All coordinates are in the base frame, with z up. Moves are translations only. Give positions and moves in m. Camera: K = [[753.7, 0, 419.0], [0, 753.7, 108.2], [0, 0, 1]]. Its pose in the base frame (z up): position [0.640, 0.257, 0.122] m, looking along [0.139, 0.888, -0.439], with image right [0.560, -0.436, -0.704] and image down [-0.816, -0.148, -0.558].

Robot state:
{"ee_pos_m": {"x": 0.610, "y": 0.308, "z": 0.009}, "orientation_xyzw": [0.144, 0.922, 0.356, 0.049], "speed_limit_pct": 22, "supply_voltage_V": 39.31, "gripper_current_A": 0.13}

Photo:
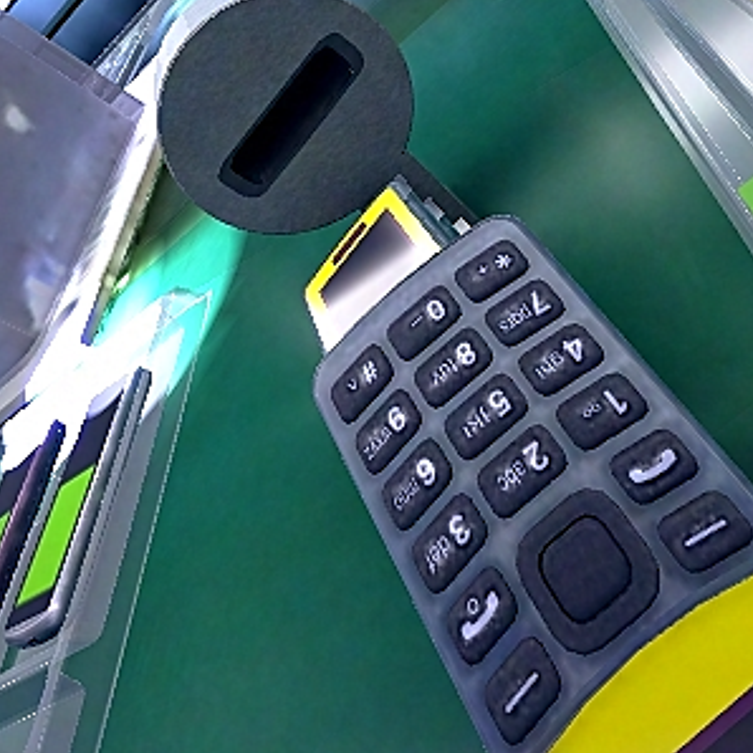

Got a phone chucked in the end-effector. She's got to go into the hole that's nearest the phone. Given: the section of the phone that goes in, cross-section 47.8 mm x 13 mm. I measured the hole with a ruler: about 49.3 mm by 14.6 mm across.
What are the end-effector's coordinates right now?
{"x": 0.610, "y": 0.308, "z": 0.009}

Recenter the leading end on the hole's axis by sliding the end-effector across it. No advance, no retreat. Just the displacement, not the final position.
{"x": 0.000, "y": 0.000, "z": 0.000}
